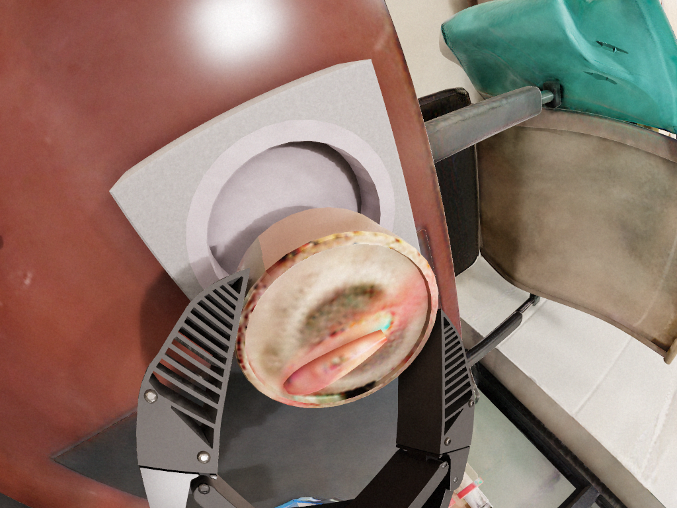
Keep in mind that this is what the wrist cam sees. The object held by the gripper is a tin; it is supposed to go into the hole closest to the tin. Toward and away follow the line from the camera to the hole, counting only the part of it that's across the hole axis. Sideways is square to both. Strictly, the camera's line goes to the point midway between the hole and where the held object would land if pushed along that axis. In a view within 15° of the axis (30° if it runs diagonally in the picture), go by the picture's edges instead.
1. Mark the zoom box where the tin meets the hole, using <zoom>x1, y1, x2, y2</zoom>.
<zoom>60, 90, 450, 480</zoom>
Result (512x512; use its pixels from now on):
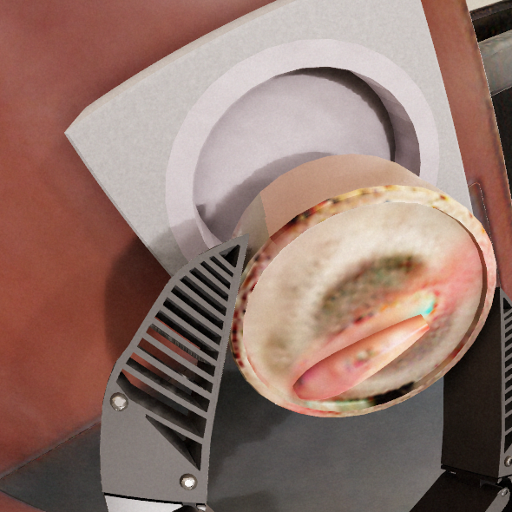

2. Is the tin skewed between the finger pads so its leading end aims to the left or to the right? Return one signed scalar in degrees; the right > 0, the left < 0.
0

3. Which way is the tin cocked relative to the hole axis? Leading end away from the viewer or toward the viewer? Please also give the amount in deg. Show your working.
If it were straight, the tin would be seen about 42° from end-on
It's seen about 35° from end-on
Its rear end leans 42 - 35 = 7° toward the viewer, so its leading end points away from the viewer
Final answer: away, 7 degrees

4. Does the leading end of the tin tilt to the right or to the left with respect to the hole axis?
right

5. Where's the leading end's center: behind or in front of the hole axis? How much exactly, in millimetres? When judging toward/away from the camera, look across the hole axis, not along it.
behind, 24.0 mm

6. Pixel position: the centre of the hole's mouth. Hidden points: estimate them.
[316, 189]

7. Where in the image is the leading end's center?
[342, 265]

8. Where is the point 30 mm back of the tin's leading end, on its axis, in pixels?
[372, 318]

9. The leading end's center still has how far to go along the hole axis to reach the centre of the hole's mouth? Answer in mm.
9.4 mm

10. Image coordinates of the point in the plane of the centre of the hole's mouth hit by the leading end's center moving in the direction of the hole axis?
[332, 251]

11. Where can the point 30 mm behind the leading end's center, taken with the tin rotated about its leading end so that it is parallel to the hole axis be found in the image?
[383, 322]

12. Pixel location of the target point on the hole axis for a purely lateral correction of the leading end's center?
[326, 202]
